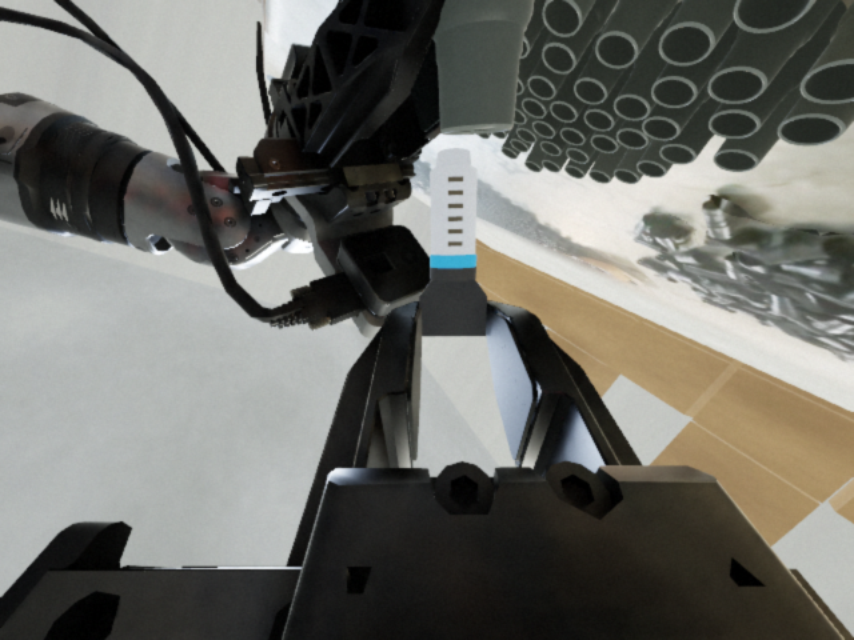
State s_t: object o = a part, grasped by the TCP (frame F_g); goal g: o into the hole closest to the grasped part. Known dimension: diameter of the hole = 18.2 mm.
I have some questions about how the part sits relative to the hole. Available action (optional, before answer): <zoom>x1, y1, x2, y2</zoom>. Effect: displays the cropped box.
<zoom>350, 90, 580, 320</zoom>
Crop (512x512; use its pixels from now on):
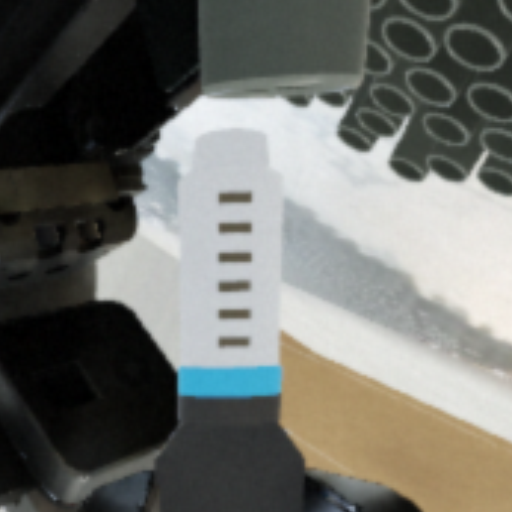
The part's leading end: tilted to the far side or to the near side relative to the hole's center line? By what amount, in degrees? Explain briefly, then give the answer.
If it were straight, the part would be seen about 89° from end-on
It's seen about 75° from end-on
Its tail end leans 89 - 75 = 14° to the near side, so its leading end points to the far side
So: far side, 14 degrees
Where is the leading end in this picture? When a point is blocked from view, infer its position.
(231,139)
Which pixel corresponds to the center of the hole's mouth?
(280,91)
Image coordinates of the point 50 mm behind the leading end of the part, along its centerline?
(228,495)
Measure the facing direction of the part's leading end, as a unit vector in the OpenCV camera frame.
[-0.02, -0.96, -0.26]
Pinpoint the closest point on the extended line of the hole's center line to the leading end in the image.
(279,136)
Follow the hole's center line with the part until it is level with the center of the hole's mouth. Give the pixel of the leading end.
(230,94)
